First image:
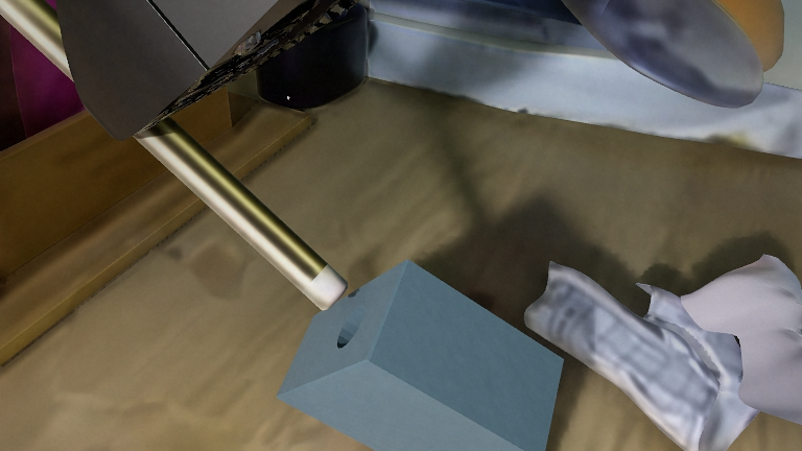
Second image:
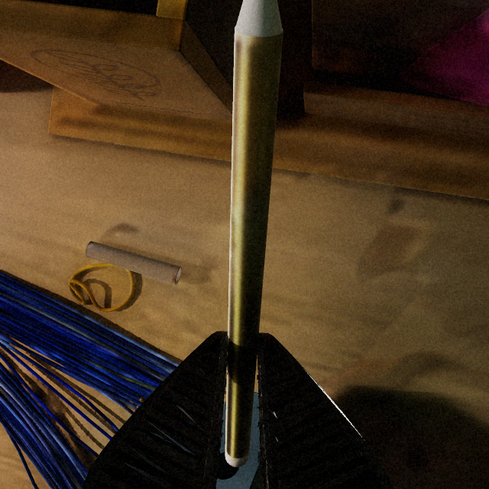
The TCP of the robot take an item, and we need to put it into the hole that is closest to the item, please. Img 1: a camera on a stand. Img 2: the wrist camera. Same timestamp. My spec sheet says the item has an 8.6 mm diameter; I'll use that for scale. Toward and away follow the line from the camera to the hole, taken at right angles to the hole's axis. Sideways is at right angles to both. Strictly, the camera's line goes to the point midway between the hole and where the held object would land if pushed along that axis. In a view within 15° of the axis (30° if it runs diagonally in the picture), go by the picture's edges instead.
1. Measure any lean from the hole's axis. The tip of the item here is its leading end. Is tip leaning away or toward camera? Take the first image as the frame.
toward
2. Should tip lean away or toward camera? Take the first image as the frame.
away
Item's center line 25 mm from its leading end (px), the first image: (254, 221)
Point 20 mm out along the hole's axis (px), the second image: (212, 434)
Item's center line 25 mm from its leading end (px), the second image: (238, 418)
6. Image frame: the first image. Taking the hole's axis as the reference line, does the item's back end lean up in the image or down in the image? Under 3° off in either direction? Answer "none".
Up
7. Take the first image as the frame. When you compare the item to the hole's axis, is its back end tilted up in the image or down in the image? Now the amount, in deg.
12° up
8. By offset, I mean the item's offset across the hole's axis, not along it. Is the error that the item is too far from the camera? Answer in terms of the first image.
Yes
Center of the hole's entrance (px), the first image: (351, 326)
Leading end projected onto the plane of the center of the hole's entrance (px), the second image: (239, 464)
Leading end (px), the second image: (236, 456)
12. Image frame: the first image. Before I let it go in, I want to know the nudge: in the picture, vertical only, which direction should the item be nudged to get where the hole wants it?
Down
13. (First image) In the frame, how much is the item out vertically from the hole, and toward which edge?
3.7 mm, toward the top edge
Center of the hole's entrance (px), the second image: (225, 465)
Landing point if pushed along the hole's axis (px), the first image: (355, 309)
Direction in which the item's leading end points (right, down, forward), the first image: [0.72, 0.69, 0.10]
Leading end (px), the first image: (337, 298)
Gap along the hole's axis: 4.9 mm
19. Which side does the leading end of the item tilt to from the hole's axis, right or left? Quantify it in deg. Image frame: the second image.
12° left
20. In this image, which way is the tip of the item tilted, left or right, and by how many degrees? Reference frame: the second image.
Left, 12 degrees
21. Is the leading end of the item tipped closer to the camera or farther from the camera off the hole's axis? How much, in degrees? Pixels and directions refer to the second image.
8° farther
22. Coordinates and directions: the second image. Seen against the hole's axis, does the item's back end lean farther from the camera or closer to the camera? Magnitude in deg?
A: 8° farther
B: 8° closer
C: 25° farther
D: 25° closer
B
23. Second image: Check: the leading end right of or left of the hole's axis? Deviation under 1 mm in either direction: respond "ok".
Right
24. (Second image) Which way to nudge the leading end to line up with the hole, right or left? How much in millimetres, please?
5.0 mm left
